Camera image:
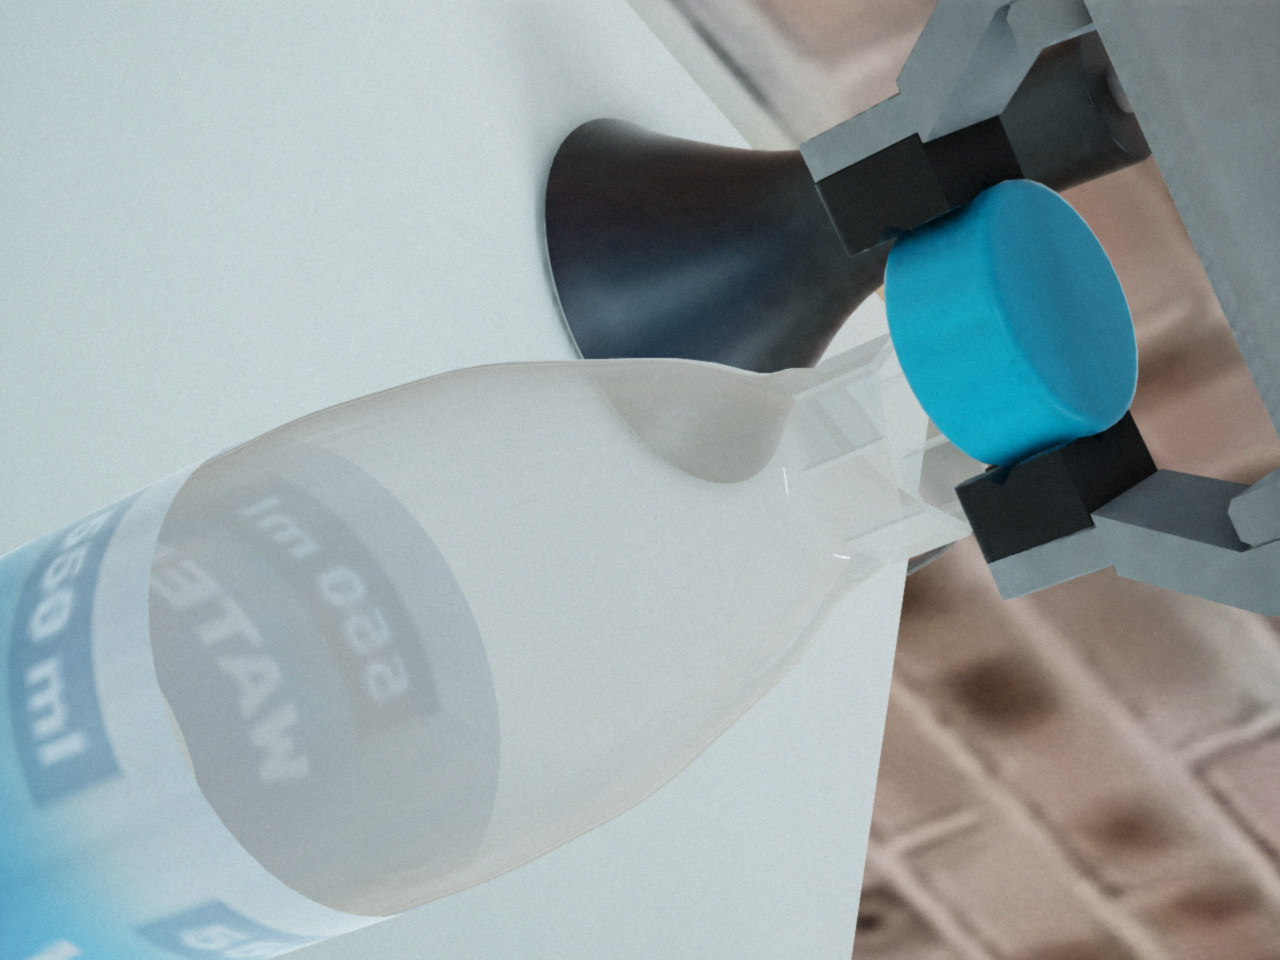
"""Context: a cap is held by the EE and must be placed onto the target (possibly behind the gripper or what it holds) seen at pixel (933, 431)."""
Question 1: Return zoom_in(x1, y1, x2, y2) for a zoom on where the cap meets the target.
zoom_in(640, 60, 1200, 620)
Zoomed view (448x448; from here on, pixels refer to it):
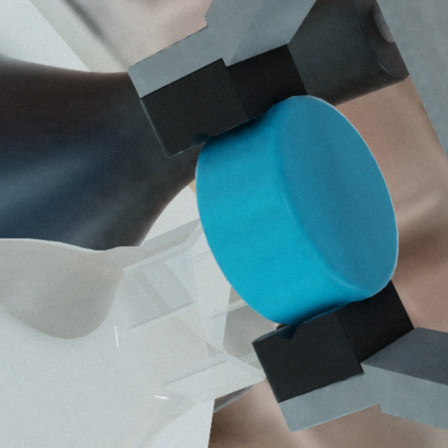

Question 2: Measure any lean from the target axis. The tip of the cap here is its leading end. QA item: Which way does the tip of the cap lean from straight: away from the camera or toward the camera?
The tip leans 5° away from the camera.

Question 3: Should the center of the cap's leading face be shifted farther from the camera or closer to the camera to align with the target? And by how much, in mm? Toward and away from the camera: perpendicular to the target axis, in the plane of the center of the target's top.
closer, 5.4 mm
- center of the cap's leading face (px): (256, 228)
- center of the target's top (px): (234, 296)
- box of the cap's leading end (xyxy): [191, 130, 318, 327]
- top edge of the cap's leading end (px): (216, 131)
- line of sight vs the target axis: 64°
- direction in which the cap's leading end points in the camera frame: [-0.73, 0.31, 0.60]
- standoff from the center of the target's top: 5.0 mm
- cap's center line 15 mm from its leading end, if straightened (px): (344, 191)
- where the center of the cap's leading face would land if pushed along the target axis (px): (228, 239)
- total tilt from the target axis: 5°
